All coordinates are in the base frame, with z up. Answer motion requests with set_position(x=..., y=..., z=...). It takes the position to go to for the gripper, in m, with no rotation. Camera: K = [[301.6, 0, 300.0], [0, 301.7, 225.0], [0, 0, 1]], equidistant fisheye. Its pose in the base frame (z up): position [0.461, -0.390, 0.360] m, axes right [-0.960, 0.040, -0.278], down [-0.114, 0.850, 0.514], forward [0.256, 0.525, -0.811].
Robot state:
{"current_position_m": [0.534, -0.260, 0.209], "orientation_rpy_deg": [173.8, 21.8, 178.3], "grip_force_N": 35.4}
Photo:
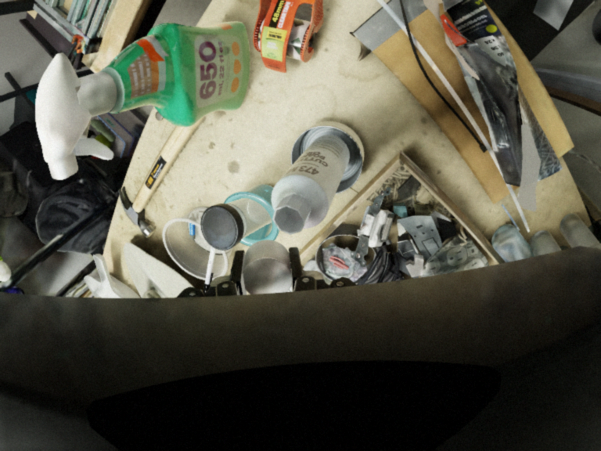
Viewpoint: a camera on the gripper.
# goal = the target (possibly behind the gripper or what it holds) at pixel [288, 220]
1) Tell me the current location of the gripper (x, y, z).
[0.534, -0.260, 0.209]
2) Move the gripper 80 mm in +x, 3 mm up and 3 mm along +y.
set_position(x=0.614, y=-0.257, z=0.212)
